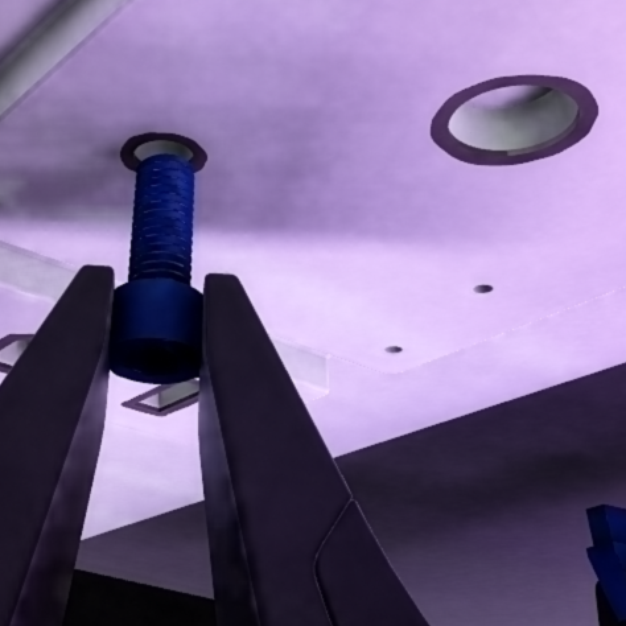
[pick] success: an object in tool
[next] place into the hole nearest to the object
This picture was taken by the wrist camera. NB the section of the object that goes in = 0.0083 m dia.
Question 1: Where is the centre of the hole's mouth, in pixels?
(163, 156)

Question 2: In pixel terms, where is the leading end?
(165, 171)

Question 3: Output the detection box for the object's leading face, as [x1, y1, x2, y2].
[136, 153, 194, 187]

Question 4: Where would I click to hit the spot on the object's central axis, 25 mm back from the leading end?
(156, 338)

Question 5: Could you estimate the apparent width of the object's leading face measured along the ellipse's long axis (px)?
59 px

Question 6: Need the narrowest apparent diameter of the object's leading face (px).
34 px

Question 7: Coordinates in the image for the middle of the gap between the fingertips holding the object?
(167, 284)

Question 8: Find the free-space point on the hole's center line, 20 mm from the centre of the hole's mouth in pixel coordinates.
(157, 285)

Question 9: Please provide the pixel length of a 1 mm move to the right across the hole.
6.8

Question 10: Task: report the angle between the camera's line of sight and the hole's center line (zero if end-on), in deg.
58°

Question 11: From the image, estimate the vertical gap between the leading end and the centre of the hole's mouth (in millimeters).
4 mm

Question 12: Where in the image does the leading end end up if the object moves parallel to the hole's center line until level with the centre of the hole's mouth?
(166, 145)

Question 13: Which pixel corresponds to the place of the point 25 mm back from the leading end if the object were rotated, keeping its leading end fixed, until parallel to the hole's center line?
(158, 344)

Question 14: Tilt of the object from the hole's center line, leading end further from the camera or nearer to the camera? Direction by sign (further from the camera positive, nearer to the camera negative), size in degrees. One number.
4

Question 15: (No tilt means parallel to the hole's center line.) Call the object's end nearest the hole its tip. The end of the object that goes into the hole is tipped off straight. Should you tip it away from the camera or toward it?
toward

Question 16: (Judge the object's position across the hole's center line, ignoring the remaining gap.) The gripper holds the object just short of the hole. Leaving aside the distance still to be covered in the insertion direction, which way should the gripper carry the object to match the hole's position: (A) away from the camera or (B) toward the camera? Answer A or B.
A
